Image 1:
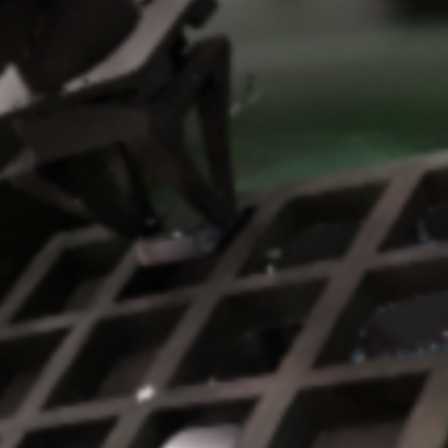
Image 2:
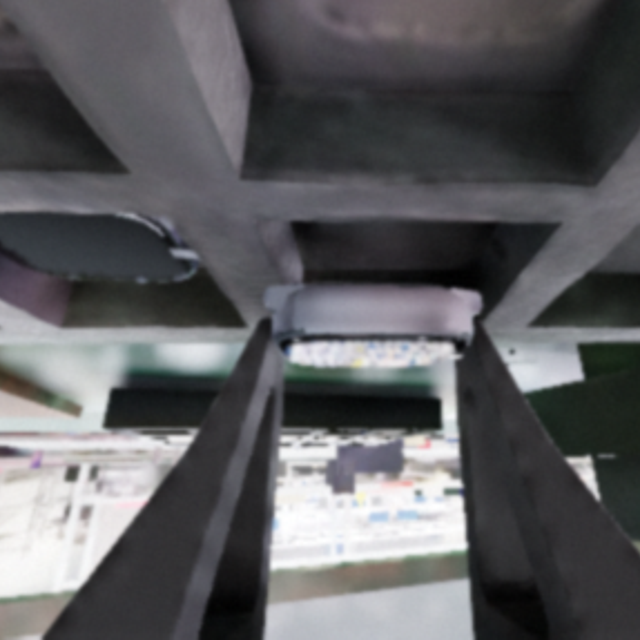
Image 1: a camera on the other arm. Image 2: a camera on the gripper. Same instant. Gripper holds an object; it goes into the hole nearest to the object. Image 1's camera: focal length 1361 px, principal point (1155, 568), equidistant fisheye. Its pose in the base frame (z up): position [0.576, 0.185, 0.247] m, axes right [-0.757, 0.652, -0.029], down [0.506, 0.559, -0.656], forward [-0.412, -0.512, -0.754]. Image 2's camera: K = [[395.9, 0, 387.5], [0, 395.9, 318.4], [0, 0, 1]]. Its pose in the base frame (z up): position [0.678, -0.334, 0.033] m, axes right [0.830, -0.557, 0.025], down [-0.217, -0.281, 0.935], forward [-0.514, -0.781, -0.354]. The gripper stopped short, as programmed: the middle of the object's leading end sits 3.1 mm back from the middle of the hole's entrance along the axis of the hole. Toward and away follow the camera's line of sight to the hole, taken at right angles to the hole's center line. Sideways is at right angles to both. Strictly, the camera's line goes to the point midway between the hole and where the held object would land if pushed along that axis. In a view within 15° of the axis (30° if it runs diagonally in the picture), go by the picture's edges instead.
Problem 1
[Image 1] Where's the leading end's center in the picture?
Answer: (194, 244)
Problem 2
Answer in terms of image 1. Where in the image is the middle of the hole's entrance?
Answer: (185, 252)
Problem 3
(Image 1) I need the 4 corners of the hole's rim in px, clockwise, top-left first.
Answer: (166, 225), (262, 203), (206, 284), (109, 305)
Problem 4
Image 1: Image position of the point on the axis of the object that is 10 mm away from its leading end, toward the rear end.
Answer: (186, 224)
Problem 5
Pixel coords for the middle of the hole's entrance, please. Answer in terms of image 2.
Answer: (398, 288)
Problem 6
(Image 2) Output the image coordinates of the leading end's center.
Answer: (371, 300)
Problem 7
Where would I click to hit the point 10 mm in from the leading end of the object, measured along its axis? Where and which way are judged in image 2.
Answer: (371, 339)
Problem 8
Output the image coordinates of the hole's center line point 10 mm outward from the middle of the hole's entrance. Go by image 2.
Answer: (399, 325)
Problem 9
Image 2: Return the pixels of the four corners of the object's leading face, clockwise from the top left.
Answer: (286, 274), (464, 279), (430, 318), (297, 316)
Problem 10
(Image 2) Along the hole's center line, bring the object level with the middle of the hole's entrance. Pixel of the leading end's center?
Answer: (370, 289)
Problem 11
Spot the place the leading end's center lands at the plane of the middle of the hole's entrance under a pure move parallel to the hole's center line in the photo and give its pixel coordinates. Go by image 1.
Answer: (197, 249)
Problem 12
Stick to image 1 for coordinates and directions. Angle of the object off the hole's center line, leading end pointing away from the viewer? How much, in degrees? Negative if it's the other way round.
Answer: -3.8
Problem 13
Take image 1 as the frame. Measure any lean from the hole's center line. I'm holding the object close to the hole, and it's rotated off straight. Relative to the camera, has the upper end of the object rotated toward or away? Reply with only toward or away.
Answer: away
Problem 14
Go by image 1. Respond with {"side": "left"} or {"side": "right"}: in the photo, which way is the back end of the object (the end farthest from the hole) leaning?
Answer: {"side": "right"}
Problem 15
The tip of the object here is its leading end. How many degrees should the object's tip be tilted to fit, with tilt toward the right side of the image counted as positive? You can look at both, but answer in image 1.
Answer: 3.1°
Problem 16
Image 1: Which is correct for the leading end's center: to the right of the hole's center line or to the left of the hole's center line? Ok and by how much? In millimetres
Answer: right, 6 mm
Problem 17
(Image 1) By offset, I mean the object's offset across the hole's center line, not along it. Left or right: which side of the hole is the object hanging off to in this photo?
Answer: right
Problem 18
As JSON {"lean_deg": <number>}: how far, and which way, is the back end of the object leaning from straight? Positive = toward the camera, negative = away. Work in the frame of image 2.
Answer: {"lean_deg": -4.9}
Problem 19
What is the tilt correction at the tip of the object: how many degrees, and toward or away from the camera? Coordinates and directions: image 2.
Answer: 4.9° away from the camera
